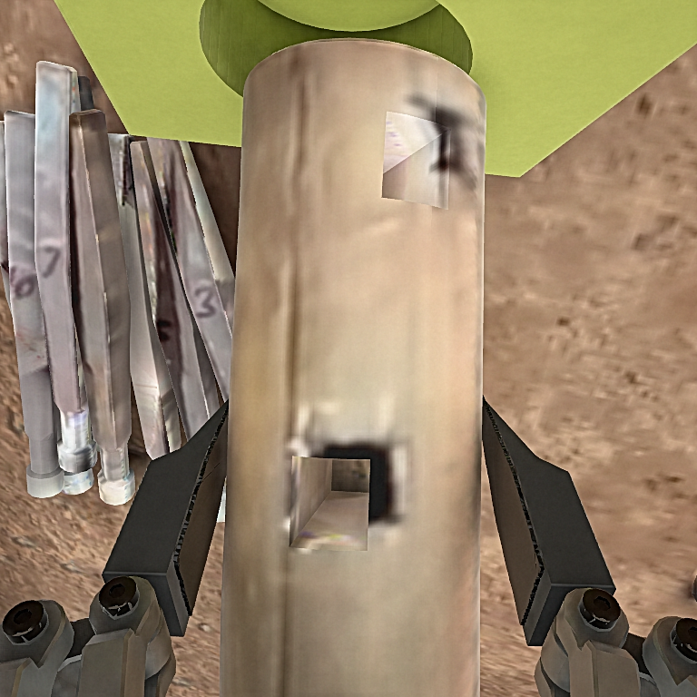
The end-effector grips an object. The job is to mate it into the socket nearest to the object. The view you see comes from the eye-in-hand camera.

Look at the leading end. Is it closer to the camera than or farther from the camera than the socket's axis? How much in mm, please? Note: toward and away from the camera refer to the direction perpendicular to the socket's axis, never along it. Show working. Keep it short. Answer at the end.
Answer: Leading end at (360, 105), socket at (331, 64)
Gap along the axis ≈ 2.7 mm
Pushed straight in, it lands at (360, 95)
Its miss has a component of 29.3 px farther from the camera
Scale that way ≈ 2.08 px/mm
Offset = 29.3 / 2.08 = 14.1 mm
Answer: farther, 14.1 mm
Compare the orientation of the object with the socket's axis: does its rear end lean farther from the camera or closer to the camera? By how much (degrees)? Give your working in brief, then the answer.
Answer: Leading end at (360, 105)
50 mm back along its center line: (354, 292)
If it were straight, that would be at (350, 292)
The difference has a component of 0.1 px farther from the camera
At about 0.58 px/mm, that's 0.1 / 0.58 = 0.2 mm
Its rear end leans asin(0.2 / 50) = 0° that way
Answer: 0 degrees
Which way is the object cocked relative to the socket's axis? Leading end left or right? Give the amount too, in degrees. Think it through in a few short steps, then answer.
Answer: Leading end at (360, 105)
50 mm back along its center line: (354, 292)
If it were straight, that would be at (350, 292)
The difference has a component of 3.3 px right
At about 3.82 px/mm, that's 3.3 / 3.82 = 0.9 mm
Its rear end leans asin(0.9 / 50) = 1° that way, so its leading end points left
Answer: left, 1 degree
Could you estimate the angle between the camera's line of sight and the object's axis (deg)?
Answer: 64 degrees
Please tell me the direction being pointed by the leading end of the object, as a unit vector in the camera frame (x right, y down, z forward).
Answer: [0.03, -1.00, 0.05]
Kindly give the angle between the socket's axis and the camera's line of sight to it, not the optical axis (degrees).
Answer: 60 degrees
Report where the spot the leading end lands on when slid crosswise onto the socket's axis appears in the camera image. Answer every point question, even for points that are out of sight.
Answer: (331, 75)
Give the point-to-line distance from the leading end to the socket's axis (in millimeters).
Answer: 16.1 mm
